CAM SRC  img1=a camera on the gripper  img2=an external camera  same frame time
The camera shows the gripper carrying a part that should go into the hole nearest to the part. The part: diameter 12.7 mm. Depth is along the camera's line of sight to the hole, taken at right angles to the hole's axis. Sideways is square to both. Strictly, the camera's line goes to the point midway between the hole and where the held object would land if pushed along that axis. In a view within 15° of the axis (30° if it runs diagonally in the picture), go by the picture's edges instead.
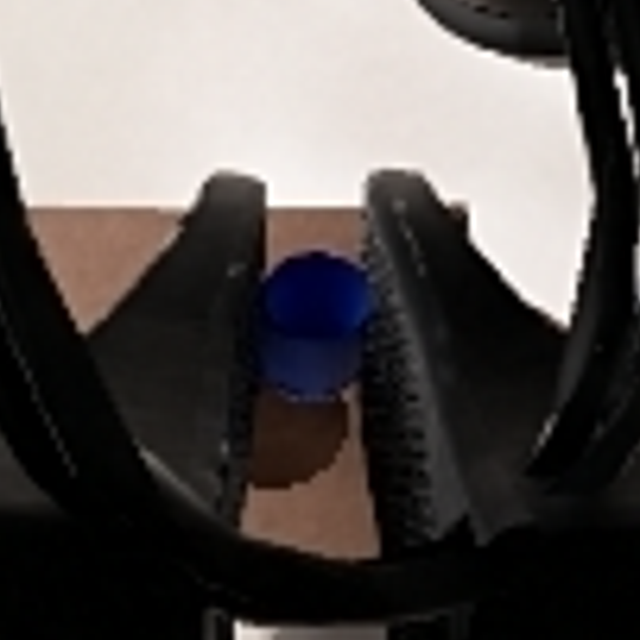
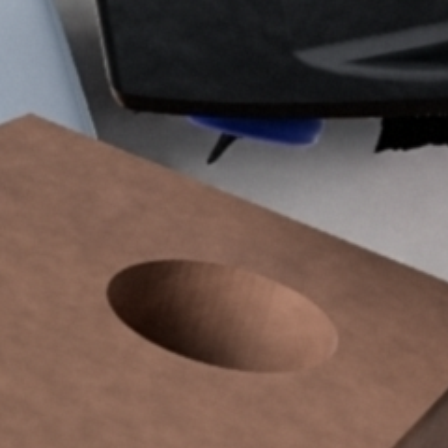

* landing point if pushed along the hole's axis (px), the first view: [328, 395]
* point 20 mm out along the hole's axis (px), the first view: [238, 370]
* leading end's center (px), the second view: [249, 133]
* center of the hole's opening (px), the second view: [223, 313]
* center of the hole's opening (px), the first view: [277, 422]
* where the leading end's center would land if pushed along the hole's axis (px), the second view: [214, 272]
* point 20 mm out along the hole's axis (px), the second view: [288, 61]
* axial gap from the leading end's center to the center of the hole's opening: 11.7 mm
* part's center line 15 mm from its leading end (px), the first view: [317, 302]

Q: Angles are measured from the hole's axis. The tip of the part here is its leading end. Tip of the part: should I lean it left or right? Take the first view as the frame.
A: Right.

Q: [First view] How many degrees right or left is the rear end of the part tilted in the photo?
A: 15° right.
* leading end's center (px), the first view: [310, 364]

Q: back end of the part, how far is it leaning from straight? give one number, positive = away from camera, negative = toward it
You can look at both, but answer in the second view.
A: +14°

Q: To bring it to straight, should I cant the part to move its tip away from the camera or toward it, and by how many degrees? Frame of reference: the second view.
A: Tip away from the camera, 14°
